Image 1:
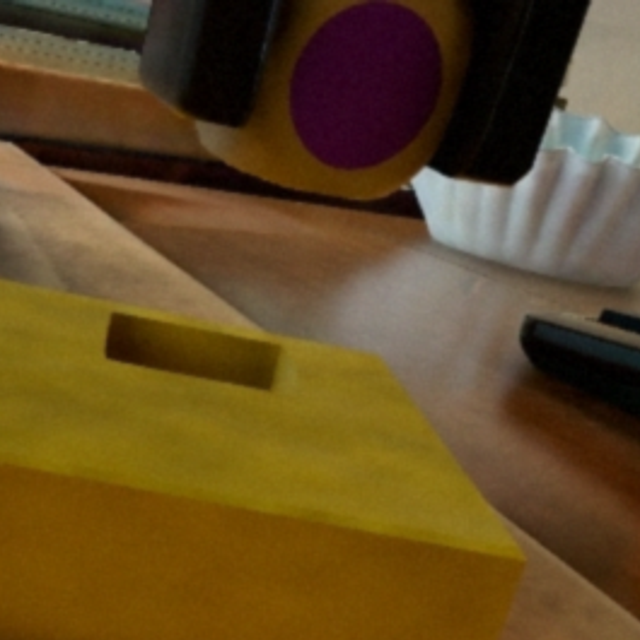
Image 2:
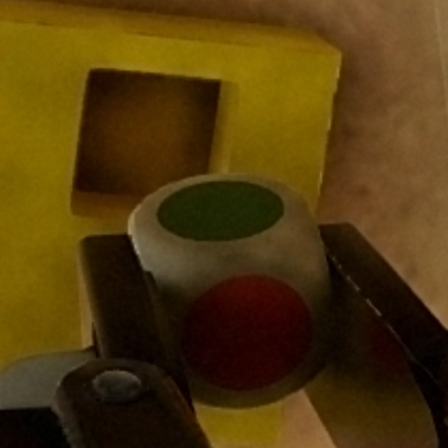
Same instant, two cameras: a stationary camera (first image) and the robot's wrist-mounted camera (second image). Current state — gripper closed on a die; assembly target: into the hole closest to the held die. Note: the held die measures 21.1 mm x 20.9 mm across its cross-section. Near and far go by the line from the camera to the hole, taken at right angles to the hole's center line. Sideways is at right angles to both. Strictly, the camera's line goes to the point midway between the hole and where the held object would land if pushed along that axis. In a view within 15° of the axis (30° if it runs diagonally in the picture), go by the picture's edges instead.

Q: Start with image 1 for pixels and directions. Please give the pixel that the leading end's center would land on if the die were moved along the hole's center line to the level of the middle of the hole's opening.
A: (244, 373)

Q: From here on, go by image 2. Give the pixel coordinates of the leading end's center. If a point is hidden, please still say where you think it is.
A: (209, 245)

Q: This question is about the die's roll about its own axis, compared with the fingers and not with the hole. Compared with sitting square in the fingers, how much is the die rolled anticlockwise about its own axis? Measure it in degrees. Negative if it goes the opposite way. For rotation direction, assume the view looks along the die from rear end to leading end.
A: 6

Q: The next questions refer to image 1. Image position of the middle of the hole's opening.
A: (201, 351)

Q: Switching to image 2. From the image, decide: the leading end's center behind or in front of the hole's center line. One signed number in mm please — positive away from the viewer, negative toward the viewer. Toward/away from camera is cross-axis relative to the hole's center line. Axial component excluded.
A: 7.5

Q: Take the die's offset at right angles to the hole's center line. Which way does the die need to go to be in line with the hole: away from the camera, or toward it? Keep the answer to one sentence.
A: It needs to go toward the camera.

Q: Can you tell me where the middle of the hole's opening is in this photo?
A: (154, 149)

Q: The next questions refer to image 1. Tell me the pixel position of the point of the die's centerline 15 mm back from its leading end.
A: (339, 17)

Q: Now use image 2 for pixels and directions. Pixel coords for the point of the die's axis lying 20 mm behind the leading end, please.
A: (243, 327)

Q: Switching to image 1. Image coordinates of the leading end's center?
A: (295, 167)

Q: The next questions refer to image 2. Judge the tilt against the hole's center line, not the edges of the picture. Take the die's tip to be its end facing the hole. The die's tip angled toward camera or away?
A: toward

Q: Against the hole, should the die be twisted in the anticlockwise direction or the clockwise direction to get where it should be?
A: clockwise

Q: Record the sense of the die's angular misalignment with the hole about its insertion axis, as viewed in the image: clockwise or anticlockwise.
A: anticlockwise

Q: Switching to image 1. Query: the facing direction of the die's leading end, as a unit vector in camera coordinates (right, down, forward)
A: [-0.23, 0.85, 0.48]

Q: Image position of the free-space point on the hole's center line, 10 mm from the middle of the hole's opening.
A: (220, 266)

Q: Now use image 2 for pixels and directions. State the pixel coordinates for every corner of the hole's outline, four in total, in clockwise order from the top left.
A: (87, 65), (241, 81), (219, 230), (68, 215)

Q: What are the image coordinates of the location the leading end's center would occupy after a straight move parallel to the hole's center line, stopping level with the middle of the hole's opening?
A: (180, 191)

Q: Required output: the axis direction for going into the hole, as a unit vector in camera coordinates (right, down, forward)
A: [-0.02, -0.19, 0.98]

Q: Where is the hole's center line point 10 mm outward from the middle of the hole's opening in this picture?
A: (165, 169)
